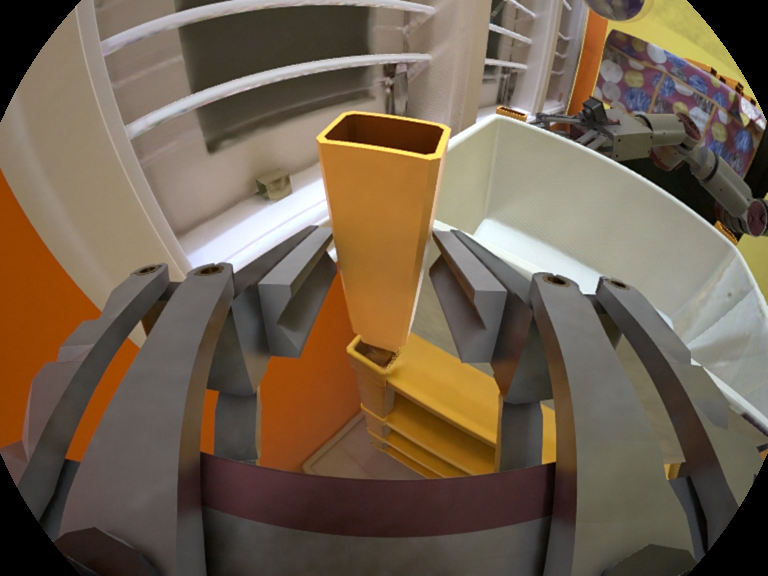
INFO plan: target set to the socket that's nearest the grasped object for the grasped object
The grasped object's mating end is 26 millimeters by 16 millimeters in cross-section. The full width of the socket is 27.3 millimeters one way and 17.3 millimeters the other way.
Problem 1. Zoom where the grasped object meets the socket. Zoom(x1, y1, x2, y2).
zoom(260, 180, 490, 410)
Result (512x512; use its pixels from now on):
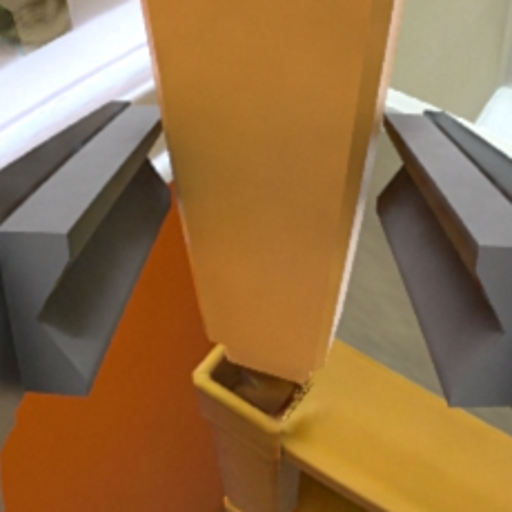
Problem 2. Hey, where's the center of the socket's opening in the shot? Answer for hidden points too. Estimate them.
x=252, y=379
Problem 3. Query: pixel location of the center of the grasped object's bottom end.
x=273, y=348
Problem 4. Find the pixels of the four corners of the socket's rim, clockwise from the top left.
x=235, y=341, x=300, y=380, x=271, y=419, x=205, y=376
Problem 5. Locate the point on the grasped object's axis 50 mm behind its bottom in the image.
x=274, y=265
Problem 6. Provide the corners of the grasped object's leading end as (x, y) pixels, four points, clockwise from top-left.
x=241, y=313, x=322, y=337, x=307, y=385, x=223, y=359
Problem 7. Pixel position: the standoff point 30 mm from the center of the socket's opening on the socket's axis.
x=250, y=333
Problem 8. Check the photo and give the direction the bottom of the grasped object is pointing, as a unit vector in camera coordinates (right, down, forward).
[-0.01, 0.53, 0.85]
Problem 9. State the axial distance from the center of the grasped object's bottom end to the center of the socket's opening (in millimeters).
28 mm
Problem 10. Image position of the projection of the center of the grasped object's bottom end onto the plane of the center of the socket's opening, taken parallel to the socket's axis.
x=273, y=390
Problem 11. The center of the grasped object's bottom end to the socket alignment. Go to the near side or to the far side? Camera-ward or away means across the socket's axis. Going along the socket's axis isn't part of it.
Far side
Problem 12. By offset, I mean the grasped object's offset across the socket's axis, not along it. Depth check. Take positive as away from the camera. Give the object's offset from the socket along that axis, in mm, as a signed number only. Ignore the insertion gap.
-4
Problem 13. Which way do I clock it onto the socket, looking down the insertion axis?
Clockwise
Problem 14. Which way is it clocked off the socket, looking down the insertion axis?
Counterclockwise
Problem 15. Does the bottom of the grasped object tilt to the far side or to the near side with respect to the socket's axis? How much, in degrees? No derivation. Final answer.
Far side, 7°
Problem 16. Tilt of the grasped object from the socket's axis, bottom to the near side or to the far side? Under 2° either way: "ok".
Far side
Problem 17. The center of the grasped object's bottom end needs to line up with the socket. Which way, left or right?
Left
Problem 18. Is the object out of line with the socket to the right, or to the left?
right
